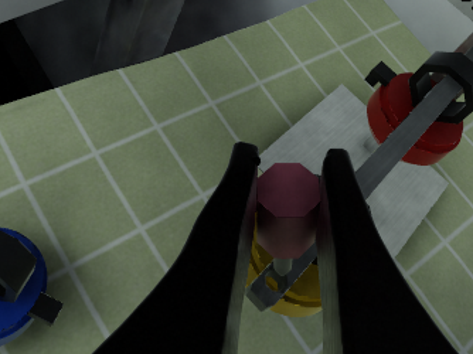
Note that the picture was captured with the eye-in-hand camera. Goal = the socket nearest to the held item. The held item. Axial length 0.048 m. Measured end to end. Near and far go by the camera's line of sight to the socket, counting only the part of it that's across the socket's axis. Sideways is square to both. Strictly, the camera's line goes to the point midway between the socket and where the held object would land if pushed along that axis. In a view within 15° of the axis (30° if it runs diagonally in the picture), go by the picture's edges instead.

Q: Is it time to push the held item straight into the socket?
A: Not yet. Swing the held item's back end 16° toward the bottom of the picture and 14° to the far side, pivoting on its leading end. Then push it straight in.
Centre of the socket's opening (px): (276, 279)
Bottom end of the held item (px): (282, 272)
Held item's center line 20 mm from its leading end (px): (284, 242)
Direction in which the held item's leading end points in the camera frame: [0.03, 0.66, 0.75]
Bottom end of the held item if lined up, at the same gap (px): (282, 274)
